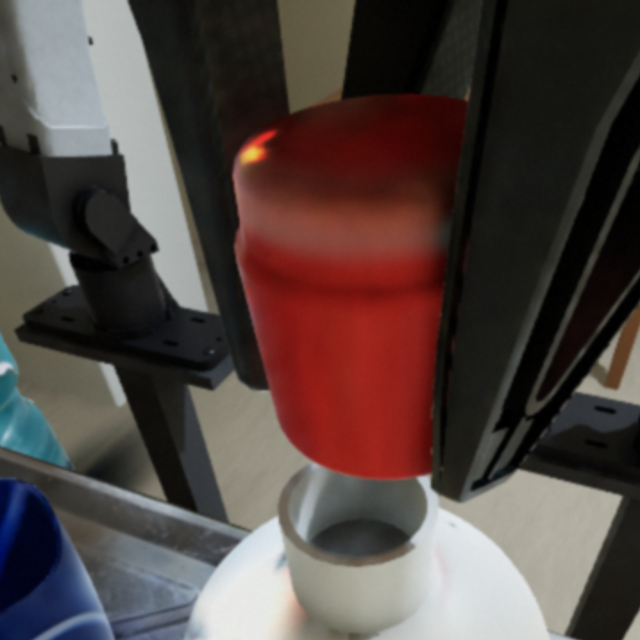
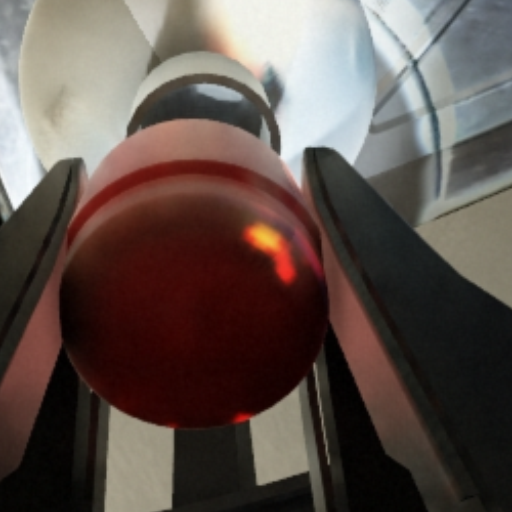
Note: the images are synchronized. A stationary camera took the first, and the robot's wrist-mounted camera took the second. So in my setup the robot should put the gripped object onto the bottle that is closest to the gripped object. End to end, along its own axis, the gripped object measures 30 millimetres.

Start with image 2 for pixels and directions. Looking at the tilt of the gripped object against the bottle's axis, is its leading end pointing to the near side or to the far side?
Far side
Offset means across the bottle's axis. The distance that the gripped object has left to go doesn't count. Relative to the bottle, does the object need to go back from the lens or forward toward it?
Forward toward the lens, 5 mm.
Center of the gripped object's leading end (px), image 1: (392, 403)
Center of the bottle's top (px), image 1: (358, 502)
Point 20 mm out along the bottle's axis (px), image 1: (351, 382)
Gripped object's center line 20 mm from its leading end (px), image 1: (382, 244)
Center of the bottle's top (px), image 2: (203, 149)
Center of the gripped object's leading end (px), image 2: (192, 223)
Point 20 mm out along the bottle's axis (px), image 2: (206, 200)
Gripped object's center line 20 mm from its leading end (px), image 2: (193, 285)
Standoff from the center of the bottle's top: 15 mm
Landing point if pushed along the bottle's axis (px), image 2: (191, 182)
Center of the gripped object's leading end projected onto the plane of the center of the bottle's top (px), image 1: (391, 488)
